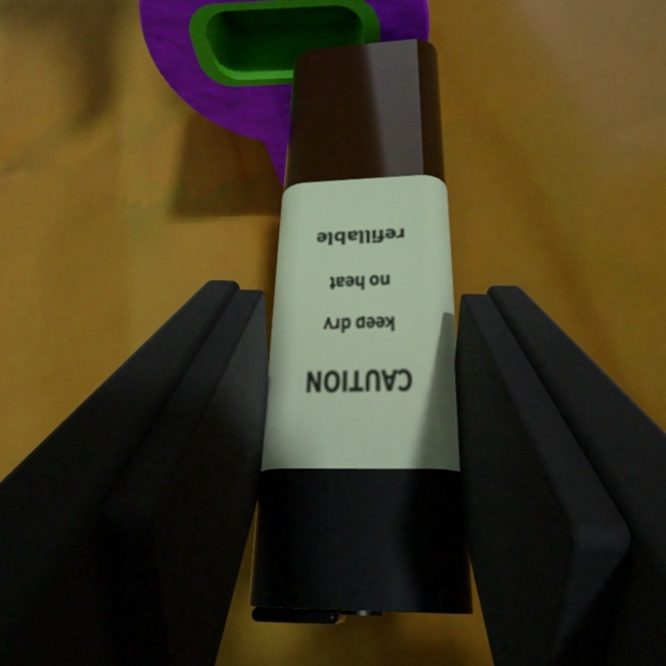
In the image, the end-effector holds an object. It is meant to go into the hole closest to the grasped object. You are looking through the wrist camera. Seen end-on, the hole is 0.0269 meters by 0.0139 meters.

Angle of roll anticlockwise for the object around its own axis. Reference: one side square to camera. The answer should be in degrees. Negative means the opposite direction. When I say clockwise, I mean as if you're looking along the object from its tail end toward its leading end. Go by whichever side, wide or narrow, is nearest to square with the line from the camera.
6
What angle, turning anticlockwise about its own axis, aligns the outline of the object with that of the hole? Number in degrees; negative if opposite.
-5
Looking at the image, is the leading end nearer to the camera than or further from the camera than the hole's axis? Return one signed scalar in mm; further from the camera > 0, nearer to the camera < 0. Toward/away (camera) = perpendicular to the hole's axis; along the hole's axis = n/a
-0.5
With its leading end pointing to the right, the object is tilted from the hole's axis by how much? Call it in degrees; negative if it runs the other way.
1
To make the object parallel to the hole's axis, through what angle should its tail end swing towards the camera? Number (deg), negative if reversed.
1
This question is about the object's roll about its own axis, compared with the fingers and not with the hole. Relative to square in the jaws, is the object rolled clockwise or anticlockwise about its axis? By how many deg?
Anticlockwise, 6°
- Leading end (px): x=365, y=71
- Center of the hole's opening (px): x=286, y=45
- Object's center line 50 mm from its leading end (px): x=363, y=344
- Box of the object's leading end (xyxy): [293, 38, 438, 100]
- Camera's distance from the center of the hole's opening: 11.4 cm
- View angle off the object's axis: 42°
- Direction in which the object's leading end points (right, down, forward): [0.03, -0.91, 0.41]
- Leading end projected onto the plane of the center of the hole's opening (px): x=365, y=44
